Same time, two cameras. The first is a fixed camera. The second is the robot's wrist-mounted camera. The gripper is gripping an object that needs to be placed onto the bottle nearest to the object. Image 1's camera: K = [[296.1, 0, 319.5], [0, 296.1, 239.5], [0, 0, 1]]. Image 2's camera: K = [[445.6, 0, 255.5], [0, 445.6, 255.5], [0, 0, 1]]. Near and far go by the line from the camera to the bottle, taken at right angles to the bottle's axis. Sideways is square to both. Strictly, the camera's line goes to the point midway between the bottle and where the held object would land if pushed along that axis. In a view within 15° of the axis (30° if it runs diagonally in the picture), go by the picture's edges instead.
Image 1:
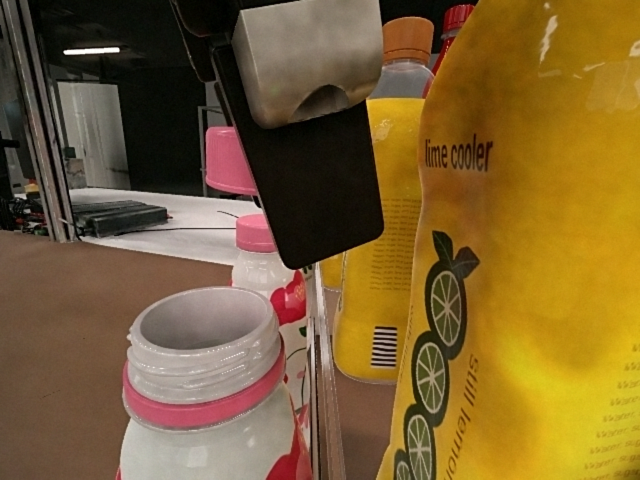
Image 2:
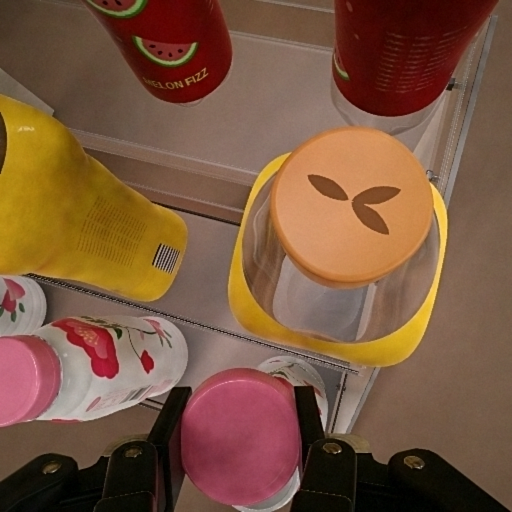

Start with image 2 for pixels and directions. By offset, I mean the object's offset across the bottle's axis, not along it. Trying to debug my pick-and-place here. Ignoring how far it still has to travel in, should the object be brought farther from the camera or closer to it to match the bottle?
Farther
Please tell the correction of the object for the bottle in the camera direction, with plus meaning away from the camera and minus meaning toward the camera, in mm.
+19 mm
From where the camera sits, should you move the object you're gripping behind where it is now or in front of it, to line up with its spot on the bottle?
Behind
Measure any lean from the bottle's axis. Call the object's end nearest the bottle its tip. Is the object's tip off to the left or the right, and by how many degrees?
The left, 6°
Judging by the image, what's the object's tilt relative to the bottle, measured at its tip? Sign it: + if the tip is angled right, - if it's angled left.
-6°
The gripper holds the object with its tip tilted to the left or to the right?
The tip is tilted to the left.
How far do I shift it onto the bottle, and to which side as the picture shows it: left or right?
11 mm to the right
